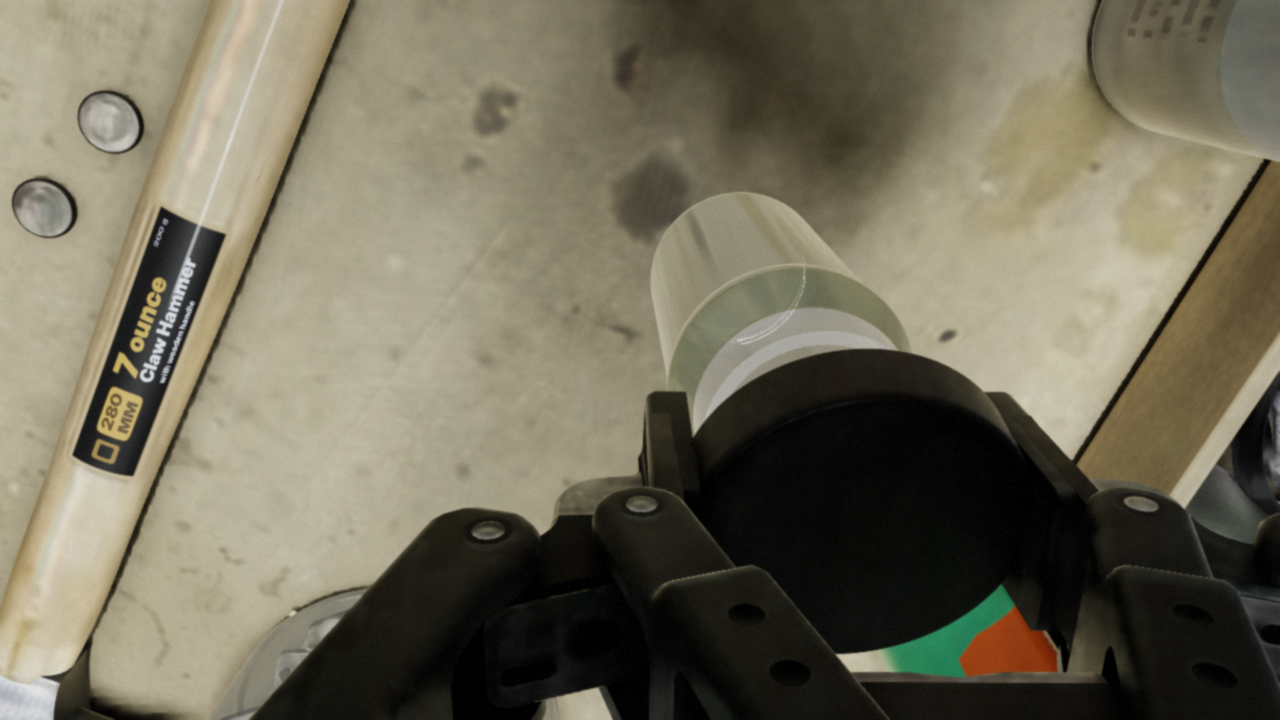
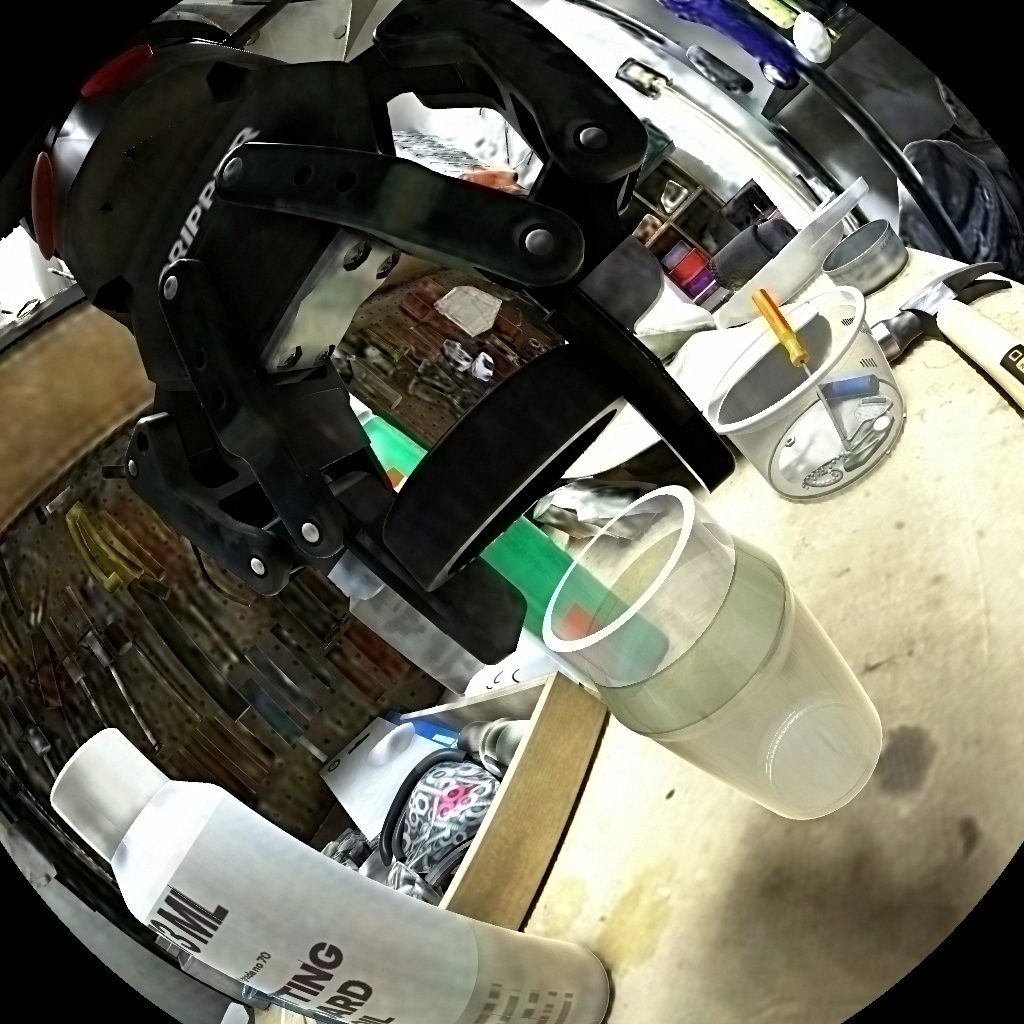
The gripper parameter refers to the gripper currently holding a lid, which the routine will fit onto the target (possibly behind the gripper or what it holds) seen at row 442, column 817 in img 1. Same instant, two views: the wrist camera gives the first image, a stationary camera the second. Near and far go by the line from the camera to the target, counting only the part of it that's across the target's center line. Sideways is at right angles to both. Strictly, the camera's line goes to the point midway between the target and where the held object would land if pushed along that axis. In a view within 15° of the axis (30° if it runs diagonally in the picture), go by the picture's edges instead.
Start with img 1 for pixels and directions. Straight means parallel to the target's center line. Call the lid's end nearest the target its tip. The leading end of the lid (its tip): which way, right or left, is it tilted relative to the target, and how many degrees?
Right, 6.4°
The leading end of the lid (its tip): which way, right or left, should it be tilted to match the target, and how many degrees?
Left, 6.4°
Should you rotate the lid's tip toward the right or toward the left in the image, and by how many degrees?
Toward the left, 6.4°
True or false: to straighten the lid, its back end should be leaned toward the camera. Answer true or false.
true
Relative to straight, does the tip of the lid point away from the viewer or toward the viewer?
toward
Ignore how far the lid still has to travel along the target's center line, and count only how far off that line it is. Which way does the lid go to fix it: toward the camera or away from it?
Away from the camera, 3 mm.
